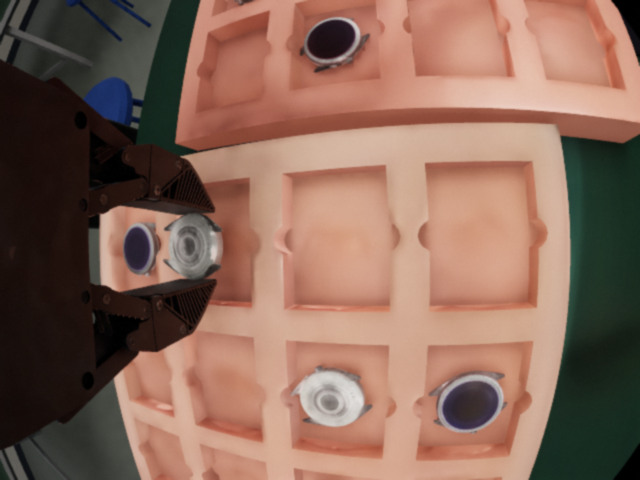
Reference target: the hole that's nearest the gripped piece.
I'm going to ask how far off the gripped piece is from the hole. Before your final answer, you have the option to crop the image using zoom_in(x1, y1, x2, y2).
zoom_in(40, 140, 280, 380)
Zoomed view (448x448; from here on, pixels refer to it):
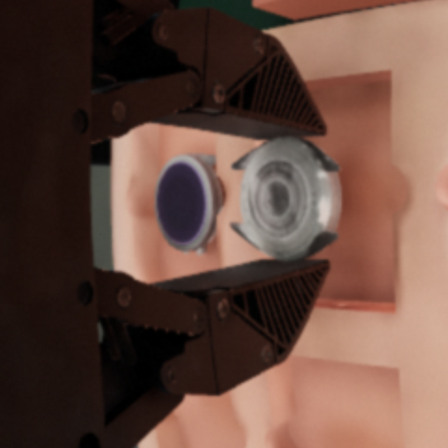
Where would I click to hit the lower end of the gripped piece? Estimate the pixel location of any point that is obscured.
(295, 198)
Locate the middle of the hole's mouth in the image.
(319, 193)
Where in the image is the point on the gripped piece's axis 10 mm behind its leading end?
(277, 199)
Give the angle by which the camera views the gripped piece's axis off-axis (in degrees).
39°
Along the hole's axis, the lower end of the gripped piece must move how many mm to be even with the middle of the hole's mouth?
3 mm
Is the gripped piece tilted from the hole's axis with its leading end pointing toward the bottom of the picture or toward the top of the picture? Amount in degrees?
0°
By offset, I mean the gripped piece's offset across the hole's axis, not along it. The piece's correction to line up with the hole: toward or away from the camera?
Toward
